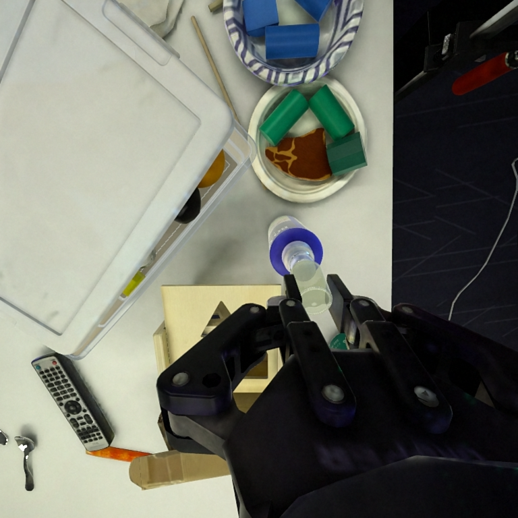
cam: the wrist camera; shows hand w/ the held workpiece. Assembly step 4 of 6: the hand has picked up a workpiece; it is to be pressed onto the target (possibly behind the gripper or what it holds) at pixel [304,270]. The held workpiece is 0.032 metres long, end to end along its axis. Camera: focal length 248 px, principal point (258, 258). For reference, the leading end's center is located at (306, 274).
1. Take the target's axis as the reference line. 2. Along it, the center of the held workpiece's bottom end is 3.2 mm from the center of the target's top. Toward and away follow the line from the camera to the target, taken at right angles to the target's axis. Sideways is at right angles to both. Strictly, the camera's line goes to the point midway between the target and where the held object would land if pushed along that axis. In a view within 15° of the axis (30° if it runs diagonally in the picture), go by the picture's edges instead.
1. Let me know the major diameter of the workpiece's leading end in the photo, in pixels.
33 px
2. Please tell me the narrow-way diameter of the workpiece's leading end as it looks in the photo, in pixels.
27 px
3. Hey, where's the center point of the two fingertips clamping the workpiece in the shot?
(309, 286)
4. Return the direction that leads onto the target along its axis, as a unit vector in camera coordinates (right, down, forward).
[0.02, -0.26, 0.96]
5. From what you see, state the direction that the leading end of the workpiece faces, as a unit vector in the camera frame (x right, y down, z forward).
[0.00, -0.48, 0.88]
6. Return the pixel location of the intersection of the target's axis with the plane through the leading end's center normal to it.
(304, 271)
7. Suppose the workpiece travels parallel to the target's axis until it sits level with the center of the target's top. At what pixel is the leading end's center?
(305, 273)
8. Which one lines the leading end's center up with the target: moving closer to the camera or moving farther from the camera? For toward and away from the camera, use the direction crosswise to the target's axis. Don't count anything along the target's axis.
Closer
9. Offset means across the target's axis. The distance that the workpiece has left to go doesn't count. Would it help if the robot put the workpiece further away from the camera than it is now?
No
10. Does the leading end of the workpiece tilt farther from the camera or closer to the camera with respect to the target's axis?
Closer
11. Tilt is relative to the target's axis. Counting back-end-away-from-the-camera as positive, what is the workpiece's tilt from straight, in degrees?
12 degrees
